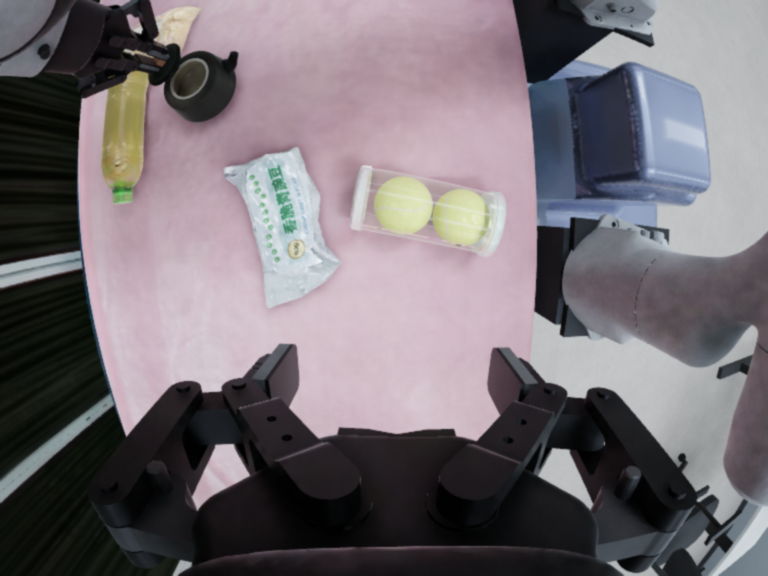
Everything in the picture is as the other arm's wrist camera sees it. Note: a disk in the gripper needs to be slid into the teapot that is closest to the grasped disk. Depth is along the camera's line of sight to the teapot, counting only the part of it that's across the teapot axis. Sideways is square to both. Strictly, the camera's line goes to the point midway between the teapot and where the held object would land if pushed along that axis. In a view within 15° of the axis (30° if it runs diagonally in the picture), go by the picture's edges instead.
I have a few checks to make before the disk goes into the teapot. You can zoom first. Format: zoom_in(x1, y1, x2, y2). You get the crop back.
zoom_in(130, 10, 230, 110)
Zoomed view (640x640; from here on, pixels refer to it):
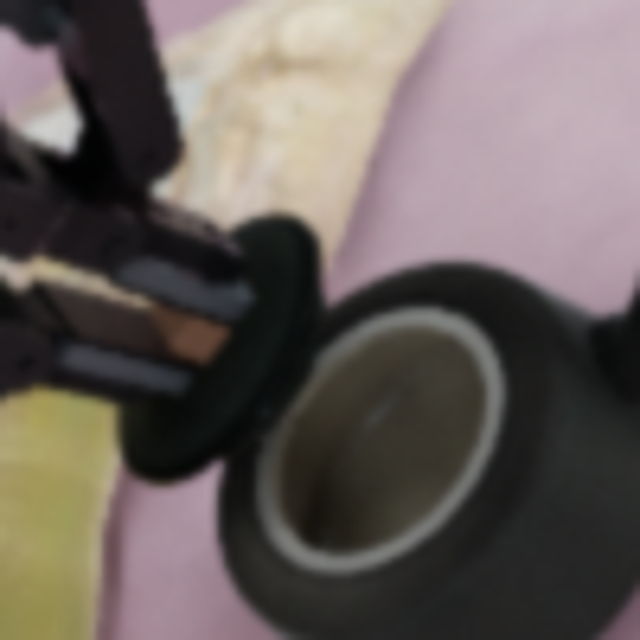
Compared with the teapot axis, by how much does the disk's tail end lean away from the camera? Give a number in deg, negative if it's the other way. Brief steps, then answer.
If it were straight, the disk would be seen about 43° from end-on
It's seen about 58° from end-on
Its tail end leans 58 - 43 = 15° away from the camera, so its leading end points towards the camera
Final answer: 15
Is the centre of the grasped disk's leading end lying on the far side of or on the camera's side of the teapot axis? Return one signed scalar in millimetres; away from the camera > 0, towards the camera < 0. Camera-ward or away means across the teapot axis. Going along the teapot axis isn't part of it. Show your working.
Leading end at [256, 366], teapot at [375, 437]
Gap along the axis ≈ 7.4 mm
Pushed straight in, it lands at [274, 379]
Its miss has a component of 115.7 px away from the camera
Scale that way ≈ 3.39 px/mm
Offset = 115.7 / 3.39 = 34.1 mm
Final answer: 34.1
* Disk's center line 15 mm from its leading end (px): [204, 341]
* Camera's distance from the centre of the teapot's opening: 47.9 cm
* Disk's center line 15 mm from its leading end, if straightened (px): [217, 340]
